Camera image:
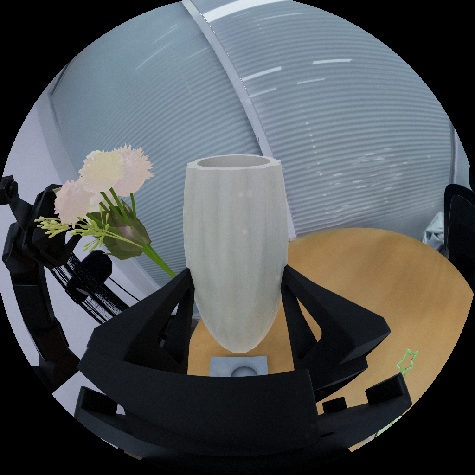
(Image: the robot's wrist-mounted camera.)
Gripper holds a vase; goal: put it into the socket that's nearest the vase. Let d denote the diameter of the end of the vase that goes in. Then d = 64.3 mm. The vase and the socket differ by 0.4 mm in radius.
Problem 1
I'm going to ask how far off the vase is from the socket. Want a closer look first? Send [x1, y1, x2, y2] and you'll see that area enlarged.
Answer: [100, 140, 380, 420]
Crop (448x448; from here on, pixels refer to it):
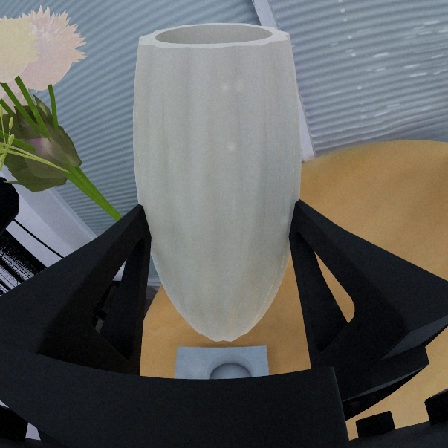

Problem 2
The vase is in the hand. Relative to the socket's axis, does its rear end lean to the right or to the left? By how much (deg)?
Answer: Right, 0.7°

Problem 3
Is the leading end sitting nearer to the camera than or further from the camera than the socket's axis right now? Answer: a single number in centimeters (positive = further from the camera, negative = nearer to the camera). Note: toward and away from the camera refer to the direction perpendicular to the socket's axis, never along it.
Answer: 0.0

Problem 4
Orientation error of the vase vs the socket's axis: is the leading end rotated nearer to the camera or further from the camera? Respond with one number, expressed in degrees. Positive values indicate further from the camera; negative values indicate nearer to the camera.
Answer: 9.7

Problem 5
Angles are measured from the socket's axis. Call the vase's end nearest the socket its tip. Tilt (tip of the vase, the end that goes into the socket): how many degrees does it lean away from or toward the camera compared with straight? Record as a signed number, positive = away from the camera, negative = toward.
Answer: 9.7°

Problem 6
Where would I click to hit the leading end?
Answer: (223, 315)

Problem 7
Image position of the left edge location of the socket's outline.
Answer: (206, 374)

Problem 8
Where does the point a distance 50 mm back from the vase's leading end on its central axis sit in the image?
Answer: (222, 292)

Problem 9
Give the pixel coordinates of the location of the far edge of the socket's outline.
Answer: (229, 354)

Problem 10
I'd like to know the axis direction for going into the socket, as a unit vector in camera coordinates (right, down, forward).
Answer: [0.04, 0.90, 0.44]

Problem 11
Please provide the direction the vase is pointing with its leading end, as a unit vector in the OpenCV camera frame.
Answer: [0.02, 0.81, 0.58]

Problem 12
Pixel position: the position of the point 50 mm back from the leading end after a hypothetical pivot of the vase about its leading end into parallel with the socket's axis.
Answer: (221, 282)

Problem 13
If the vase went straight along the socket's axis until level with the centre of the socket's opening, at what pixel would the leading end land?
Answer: (227, 374)
